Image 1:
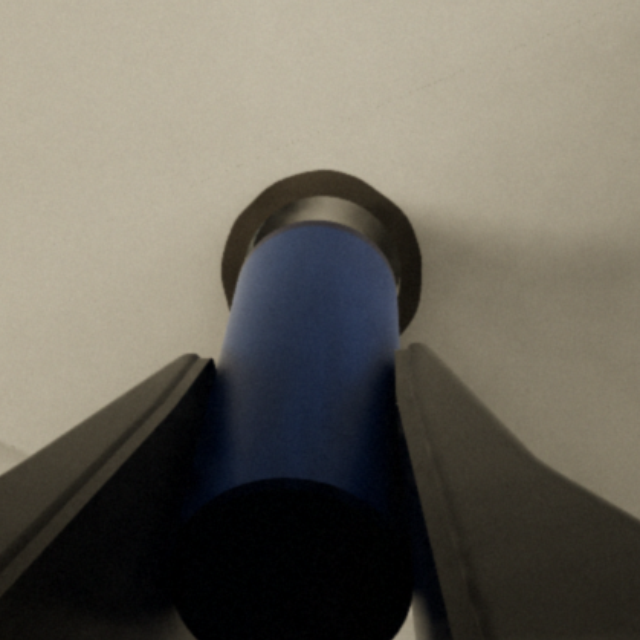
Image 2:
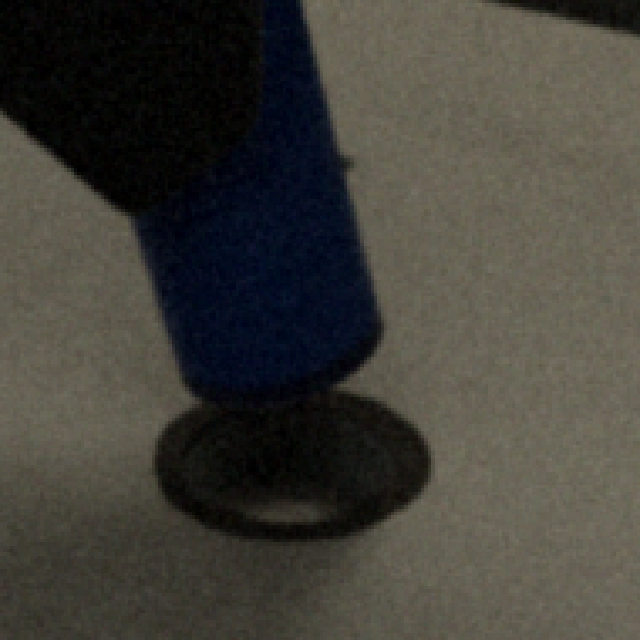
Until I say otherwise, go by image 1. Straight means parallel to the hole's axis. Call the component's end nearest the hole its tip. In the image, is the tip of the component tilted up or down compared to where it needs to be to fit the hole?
up
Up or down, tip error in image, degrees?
Up 14°
